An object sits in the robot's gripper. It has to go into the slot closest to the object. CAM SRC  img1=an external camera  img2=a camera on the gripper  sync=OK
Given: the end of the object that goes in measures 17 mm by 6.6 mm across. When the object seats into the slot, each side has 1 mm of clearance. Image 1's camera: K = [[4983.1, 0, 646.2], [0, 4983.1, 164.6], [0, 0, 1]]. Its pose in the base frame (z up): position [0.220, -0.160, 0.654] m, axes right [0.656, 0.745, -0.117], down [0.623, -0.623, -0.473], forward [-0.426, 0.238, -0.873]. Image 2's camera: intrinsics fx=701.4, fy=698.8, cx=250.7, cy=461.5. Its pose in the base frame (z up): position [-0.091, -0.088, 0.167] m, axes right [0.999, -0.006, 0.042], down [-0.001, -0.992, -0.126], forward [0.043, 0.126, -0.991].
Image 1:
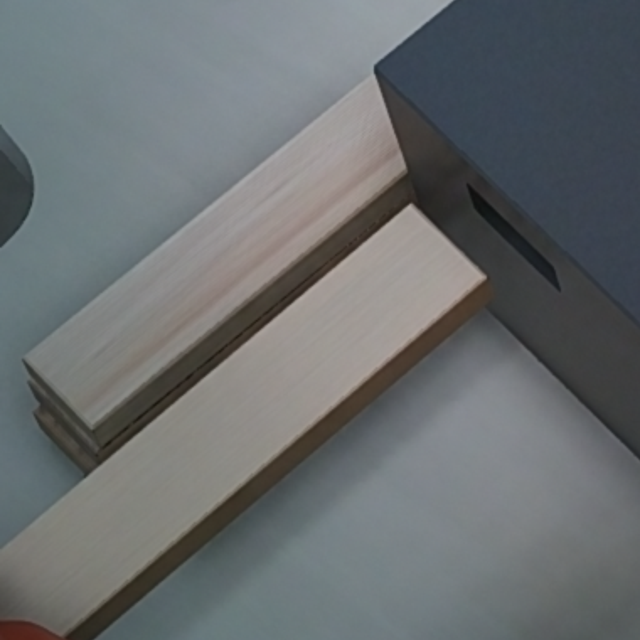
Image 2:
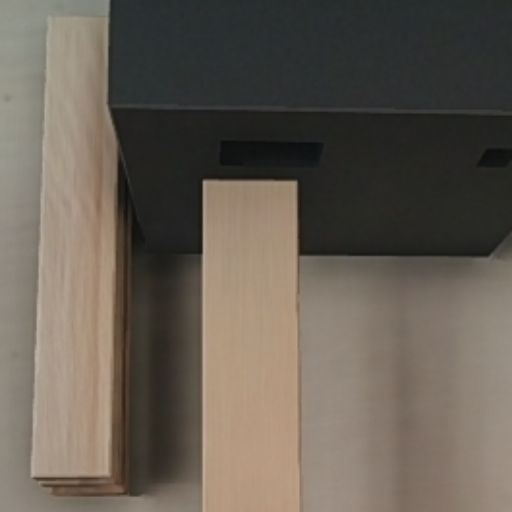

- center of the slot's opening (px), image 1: (514, 238)
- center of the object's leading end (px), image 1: (454, 249)
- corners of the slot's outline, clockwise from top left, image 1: (465, 181), (554, 267), (562, 295), (474, 210)
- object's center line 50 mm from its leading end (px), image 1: (179, 481)
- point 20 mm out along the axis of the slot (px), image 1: (405, 328)
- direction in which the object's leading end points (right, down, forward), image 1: [0.74, -0.63, 0.22]
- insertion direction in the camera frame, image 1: [0.75, -0.62, 0.24]
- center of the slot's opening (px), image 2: (270, 154)
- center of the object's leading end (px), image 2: (250, 187)
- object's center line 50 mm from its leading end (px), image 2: (251, 458)
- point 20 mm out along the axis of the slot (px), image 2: (271, 256)
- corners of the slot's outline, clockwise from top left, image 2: (219, 140), (324, 142), (318, 167), (219, 166)
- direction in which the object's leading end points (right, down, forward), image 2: [0.00, -0.99, 0.11]
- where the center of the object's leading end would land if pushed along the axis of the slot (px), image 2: (249, 149)
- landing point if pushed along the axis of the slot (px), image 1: (494, 215)
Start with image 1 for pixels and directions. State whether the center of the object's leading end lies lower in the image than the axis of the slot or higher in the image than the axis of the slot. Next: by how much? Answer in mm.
higher, 4.2 mm
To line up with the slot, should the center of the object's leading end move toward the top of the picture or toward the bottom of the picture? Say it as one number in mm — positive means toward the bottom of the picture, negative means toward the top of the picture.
4.2
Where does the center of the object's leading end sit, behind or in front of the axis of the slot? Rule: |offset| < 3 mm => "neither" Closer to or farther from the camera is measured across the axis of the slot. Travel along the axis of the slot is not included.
neither
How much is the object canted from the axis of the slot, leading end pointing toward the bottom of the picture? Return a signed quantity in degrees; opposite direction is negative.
0
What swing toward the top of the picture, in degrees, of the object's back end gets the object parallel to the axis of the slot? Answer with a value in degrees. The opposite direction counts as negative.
0
